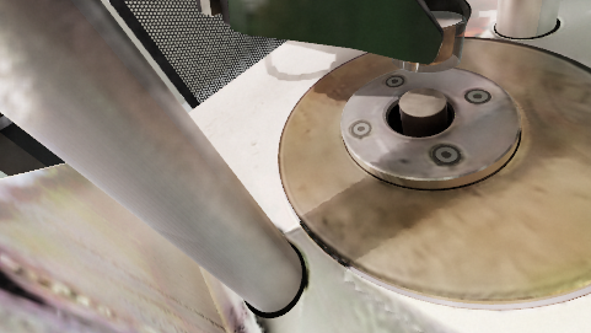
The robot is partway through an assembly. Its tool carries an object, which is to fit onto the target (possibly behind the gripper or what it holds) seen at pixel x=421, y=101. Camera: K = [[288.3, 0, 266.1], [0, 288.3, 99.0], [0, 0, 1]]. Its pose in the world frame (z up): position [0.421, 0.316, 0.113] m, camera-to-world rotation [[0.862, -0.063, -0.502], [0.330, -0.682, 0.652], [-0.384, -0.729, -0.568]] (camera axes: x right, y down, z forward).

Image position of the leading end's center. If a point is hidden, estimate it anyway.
[424, 60]

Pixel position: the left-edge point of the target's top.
[398, 102]

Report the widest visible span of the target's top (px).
48

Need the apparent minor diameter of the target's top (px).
29

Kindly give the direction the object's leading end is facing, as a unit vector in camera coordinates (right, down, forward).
[0.19, 0.86, 0.48]

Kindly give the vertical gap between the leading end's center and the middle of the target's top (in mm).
16.6

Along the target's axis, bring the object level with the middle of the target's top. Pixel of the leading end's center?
[427, 90]

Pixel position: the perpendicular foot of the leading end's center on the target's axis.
[418, 70]

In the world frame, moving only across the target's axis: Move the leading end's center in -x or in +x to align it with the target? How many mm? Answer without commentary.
2.4 mm -x

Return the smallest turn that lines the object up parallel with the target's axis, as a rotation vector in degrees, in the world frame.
[12, -8, 0]

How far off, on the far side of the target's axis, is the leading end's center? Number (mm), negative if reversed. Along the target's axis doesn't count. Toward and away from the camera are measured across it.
+6.4

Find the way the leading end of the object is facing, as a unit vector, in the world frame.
[-0.13, -0.21, -0.97]

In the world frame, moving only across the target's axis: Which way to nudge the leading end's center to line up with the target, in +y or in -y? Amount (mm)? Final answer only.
6.5 mm -y

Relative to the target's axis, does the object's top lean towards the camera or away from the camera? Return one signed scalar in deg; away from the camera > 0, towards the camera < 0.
+12

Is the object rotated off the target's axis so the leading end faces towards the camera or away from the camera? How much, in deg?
12° towards

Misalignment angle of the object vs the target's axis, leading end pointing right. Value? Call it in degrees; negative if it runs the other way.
-8

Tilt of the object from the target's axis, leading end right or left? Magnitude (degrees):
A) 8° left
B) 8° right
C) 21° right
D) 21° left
A

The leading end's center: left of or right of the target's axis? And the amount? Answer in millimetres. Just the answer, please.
2.6 mm right

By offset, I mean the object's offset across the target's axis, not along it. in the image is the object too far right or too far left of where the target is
too far right
